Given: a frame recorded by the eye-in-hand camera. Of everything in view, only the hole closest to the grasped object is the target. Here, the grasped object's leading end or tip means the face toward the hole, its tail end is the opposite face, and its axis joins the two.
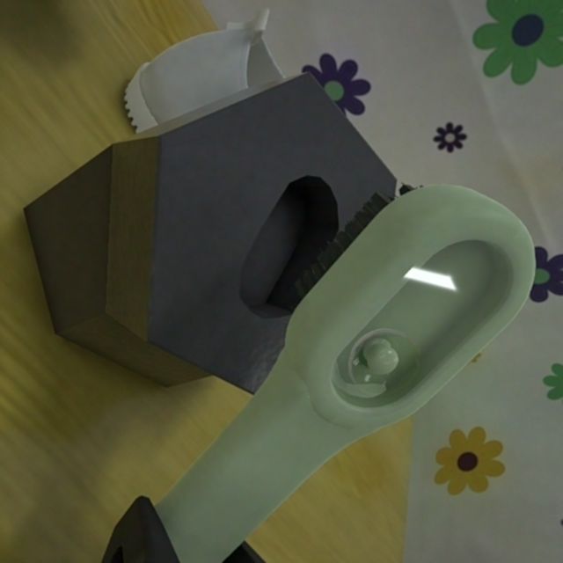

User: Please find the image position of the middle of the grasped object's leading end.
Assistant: (365, 261)
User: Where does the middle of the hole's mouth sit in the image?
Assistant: (293, 247)
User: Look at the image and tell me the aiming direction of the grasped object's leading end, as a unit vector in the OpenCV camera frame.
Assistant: [-0.15, -0.44, 0.89]
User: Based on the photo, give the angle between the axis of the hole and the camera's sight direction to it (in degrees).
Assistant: 39
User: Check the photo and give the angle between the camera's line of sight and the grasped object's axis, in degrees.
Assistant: 30
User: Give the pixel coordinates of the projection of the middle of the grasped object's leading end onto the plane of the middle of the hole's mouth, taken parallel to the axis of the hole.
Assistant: (286, 246)
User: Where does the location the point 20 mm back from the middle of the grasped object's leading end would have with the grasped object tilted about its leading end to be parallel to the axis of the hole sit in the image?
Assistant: (419, 272)
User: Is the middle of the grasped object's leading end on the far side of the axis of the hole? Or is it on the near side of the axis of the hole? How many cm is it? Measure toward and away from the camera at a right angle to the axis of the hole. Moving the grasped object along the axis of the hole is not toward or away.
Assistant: 0.30 cm to the near side
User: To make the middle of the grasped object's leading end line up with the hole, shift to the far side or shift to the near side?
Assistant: Far side
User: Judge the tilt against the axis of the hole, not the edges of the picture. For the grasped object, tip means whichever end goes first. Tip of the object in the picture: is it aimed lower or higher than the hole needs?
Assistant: higher
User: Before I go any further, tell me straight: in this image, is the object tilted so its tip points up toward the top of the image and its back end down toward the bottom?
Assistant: Yes
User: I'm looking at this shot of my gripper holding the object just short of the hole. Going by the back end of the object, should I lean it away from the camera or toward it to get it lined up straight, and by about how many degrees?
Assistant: Away from the camera, 24°
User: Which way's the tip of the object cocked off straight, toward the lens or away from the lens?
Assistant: Away
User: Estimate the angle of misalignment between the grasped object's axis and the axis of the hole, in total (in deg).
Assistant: 31
